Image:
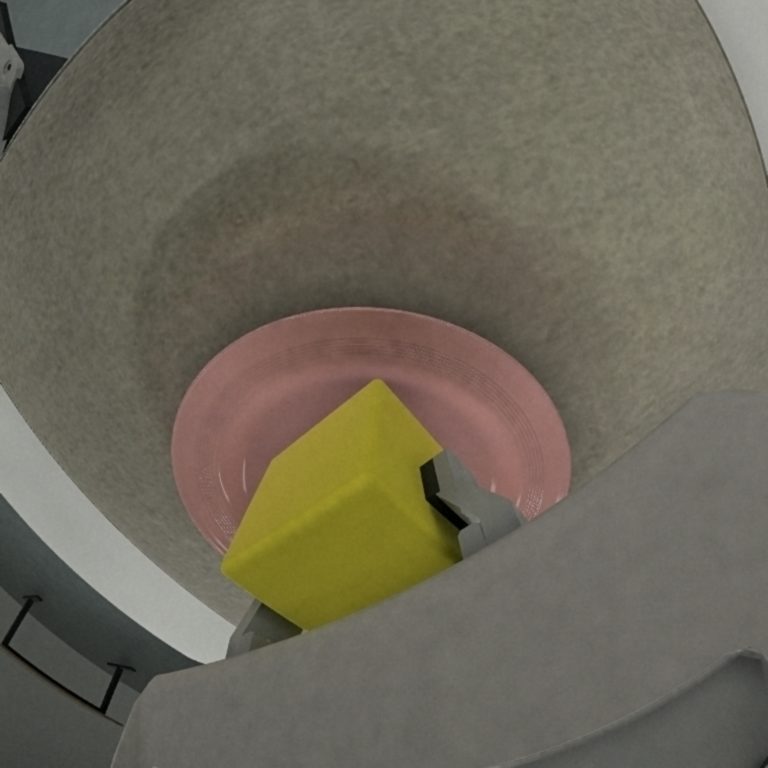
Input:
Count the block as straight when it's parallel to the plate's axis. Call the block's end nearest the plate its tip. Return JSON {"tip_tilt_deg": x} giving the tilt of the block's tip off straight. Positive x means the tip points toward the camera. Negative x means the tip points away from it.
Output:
{"tip_tilt_deg": -6.0}

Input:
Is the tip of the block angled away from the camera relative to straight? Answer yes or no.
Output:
yes

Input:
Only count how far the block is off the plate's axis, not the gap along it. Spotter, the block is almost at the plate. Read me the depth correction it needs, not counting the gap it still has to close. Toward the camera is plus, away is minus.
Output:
-34.1 mm
